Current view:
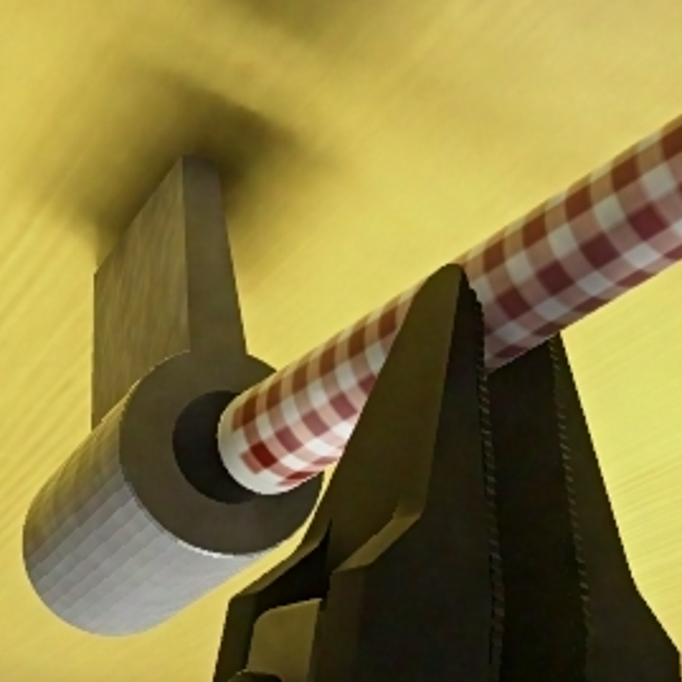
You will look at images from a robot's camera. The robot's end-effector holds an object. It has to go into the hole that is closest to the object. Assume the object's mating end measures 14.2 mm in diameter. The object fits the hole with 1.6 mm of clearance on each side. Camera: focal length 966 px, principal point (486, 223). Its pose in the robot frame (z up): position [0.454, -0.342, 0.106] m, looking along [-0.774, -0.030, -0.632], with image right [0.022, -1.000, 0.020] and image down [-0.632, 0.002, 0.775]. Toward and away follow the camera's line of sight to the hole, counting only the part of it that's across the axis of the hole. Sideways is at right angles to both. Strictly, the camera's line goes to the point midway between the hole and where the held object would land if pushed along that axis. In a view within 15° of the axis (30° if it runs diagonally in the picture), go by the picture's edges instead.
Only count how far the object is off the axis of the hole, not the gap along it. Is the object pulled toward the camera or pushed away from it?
pulled
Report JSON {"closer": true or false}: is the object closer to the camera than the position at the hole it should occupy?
{"closer": true}
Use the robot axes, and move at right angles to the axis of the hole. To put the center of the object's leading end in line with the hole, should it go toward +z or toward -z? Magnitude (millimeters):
5.3 mm -z
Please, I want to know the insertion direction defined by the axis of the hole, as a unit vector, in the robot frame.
[-0.81, 0.58, 0.00]
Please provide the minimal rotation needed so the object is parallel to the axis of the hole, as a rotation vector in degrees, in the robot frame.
[1, 1, 4]
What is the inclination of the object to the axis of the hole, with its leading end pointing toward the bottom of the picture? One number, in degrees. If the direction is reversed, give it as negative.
-5
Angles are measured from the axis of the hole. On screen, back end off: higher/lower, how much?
Lower, 5°
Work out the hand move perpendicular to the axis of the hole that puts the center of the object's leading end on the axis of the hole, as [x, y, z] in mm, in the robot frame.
[-0.5, -0.6, -5.3]
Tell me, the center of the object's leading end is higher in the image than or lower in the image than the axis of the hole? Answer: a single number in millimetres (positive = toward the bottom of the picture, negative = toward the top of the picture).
2.6
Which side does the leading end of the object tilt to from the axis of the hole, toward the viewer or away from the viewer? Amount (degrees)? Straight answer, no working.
1 deg toward
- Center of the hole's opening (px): (229, 445)
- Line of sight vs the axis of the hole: 33 deg
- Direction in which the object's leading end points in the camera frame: [-0.66, 0.46, 0.59]
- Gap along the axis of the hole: 12.2 mm
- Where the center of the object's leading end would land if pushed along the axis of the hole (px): (219, 478)
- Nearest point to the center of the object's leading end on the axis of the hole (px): (268, 413)
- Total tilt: 5 deg
